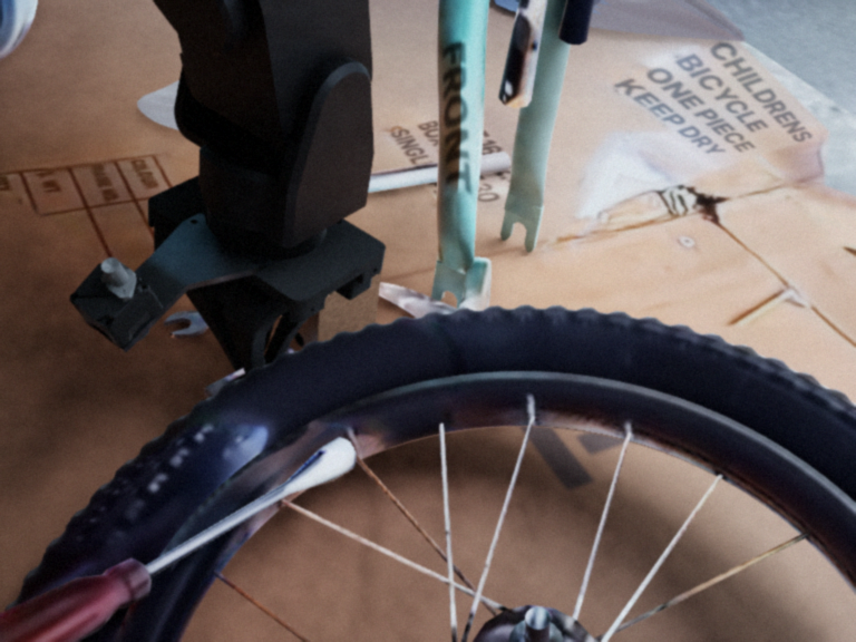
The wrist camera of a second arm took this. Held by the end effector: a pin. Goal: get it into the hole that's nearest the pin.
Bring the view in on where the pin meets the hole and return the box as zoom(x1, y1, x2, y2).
zoom(240, 280, 360, 400)
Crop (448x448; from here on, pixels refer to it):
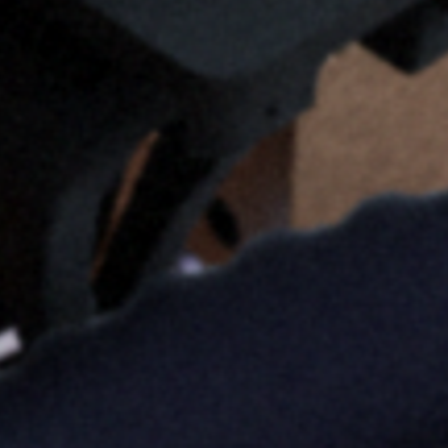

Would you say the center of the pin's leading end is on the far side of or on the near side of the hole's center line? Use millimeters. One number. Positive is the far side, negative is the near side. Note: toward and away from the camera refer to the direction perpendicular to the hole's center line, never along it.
5

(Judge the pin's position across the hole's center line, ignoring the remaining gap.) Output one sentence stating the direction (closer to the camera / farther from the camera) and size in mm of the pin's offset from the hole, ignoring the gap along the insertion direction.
The pin is 5 mm farther from the camera.

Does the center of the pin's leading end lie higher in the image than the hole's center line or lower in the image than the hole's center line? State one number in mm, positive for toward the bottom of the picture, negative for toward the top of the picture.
4

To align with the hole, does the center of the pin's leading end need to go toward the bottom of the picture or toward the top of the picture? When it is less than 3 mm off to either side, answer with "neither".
up

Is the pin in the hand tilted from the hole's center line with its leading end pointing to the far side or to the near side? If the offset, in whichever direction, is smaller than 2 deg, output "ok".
far side

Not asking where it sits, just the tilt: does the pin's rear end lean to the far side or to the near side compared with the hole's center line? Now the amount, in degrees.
near side, 14 deg
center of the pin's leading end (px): [188, 266]
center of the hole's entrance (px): [222, 222]
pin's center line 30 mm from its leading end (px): [50, 337]
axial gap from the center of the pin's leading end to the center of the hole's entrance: 6 mm
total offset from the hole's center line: 6 mm
